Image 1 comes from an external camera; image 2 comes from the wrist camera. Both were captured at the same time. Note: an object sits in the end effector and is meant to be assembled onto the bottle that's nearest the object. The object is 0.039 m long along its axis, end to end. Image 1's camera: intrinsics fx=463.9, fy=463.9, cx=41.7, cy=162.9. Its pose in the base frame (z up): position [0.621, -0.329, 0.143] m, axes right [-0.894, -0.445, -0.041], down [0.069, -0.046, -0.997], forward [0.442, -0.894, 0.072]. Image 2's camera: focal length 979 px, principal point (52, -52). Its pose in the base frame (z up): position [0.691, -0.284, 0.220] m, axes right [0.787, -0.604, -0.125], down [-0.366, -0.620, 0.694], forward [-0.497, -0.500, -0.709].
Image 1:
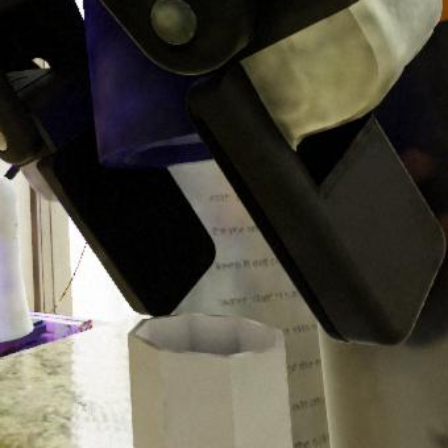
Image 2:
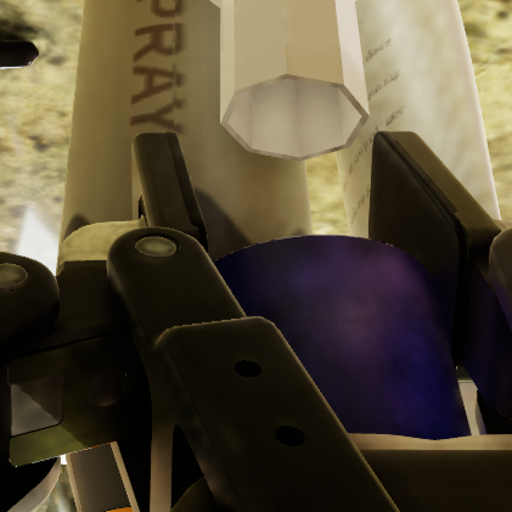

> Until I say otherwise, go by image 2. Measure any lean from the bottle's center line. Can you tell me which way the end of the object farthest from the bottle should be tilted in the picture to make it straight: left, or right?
Left
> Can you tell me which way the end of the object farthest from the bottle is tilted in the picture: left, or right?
Right
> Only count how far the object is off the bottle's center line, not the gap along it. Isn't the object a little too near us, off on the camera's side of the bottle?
No
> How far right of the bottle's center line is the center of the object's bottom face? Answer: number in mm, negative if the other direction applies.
0
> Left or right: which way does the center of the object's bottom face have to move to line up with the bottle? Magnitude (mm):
0 mm
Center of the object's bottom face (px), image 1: (205, 150)
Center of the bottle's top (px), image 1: (204, 331)
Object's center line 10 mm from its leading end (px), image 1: (196, 92)
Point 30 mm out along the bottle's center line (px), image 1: (192, 141)
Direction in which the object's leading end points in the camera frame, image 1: [0.10, 0.98, -0.16]
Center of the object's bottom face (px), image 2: (305, 295)
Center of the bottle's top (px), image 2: (293, 119)
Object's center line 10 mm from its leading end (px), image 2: (317, 364)
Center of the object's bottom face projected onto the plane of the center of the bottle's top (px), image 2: (295, 133)
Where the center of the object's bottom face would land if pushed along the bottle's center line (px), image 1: (217, 326)
